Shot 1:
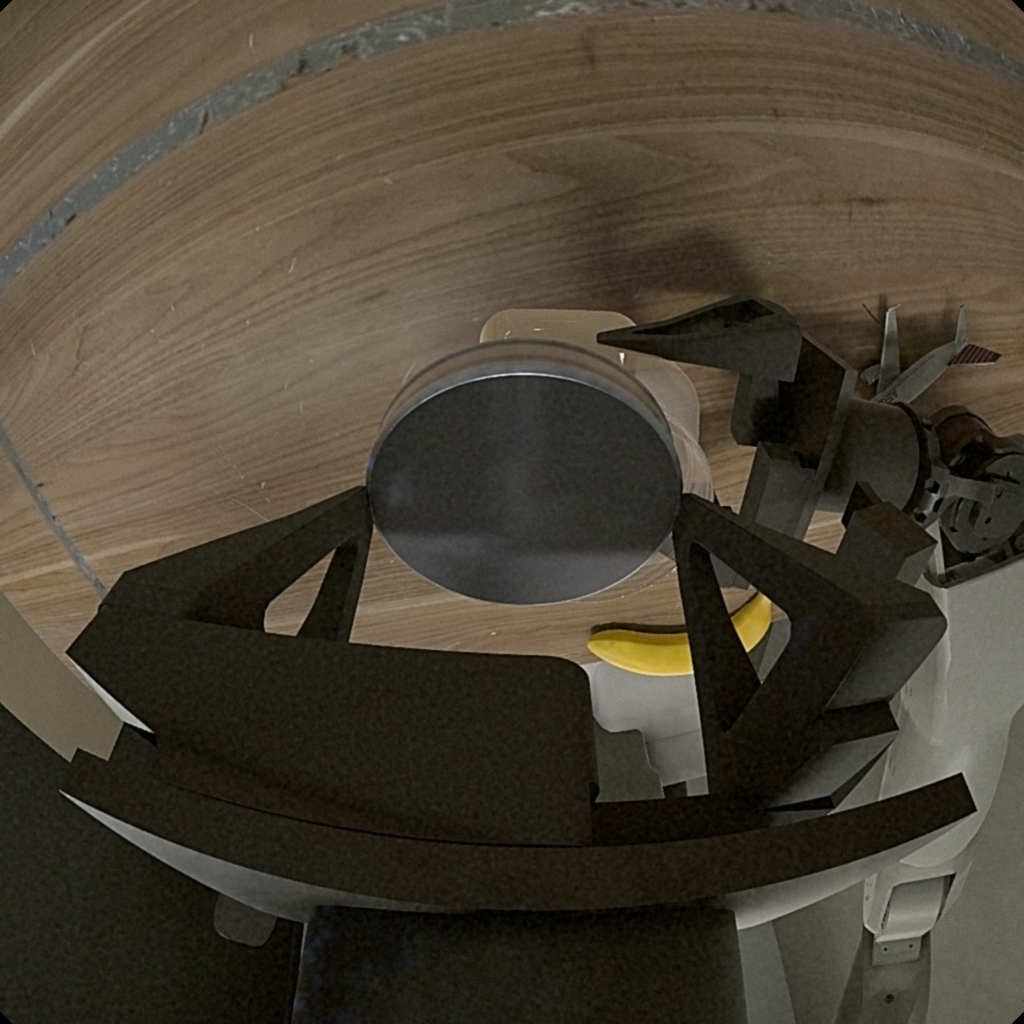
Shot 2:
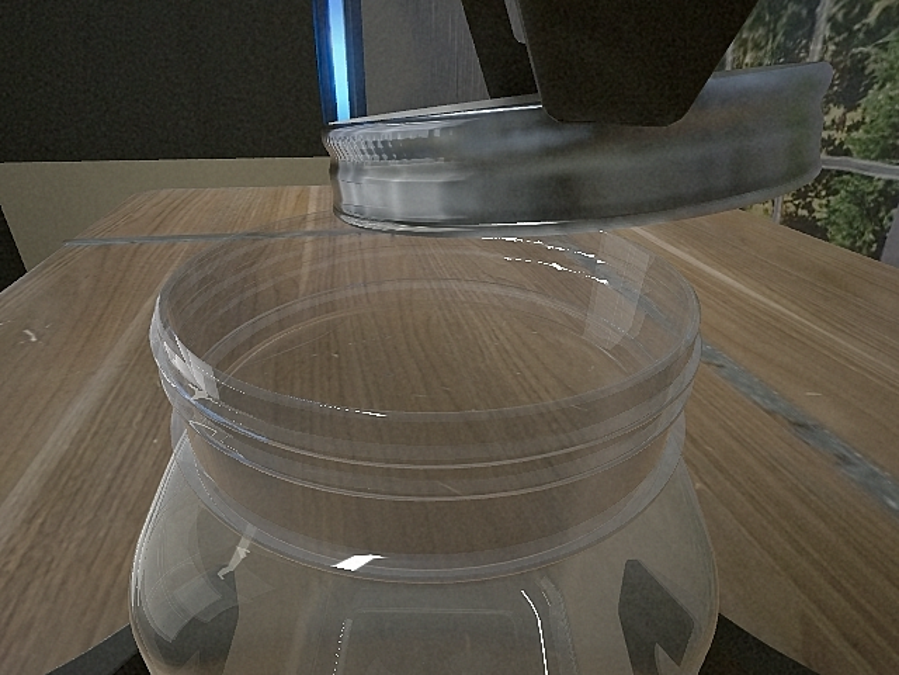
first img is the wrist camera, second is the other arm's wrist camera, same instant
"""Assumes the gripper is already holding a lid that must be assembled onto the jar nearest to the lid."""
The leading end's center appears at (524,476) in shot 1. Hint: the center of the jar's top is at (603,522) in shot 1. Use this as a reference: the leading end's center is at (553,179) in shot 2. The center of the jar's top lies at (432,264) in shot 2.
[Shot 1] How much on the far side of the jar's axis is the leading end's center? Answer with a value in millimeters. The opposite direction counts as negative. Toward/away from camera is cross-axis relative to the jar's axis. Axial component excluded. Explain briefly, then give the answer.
Shot 1: leading end at (524,476), jar at (603,522)
Shot 2: leading end at (553,179), jar at (432,264)
Let g be the gap along the axis, d the offset away from shot 1's camera, and s the offset to the right in shot 1
s ≈ -20.5 mm
In shot 1 it looks -18.8 mm out along the axis: 0.63 g + 0.77 d + 0.08 s = -18.8
In shot 2 it looks 16.8 mm out along the axis: 0.94 g - 0.08 d - 0.34 s = 16.8
Solving: g = 8.0 mm, d = -28.8 mm
Answer: -28.8
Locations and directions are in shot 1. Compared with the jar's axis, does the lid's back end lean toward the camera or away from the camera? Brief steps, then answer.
Leading end at (524,476)
10 mm back along its center line: (524,500)
If it were straight, that would be at (526,496)
The difference has a component of 3.6 px away from the camera
At about 3.07 px/mm, that's 3.6 / 3.07 = 1.2 mm
Its back end leans asin(1.2 / 10) = 7° that way, so its leading end points toward the camera
Answer: away
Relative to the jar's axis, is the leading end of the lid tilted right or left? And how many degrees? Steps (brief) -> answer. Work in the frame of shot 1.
Leading end at (524,476)
10 mm back along its center line: (524,500)
If it were straight, that would be at (526,496)
The difference has a component of 3.6 px left
At about 3.71 px/mm, that's 3.6 / 3.71 = 1.0 mm
Its back end leans asin(1.0 / 10) = 6° that way, so its leading end points right
Answer: 6° right
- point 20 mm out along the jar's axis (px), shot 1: (615,562)
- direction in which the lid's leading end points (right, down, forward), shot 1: [0.03, -0.69, 0.72]
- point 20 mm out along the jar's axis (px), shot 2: (432,128)
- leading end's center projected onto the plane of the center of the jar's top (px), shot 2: (548,219)
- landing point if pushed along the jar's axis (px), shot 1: (522,462)
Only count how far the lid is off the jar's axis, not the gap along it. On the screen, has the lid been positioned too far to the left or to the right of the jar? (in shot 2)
It has been positioned too far to the right.
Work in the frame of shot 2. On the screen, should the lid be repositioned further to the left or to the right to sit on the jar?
It should be repositioned further to the left.
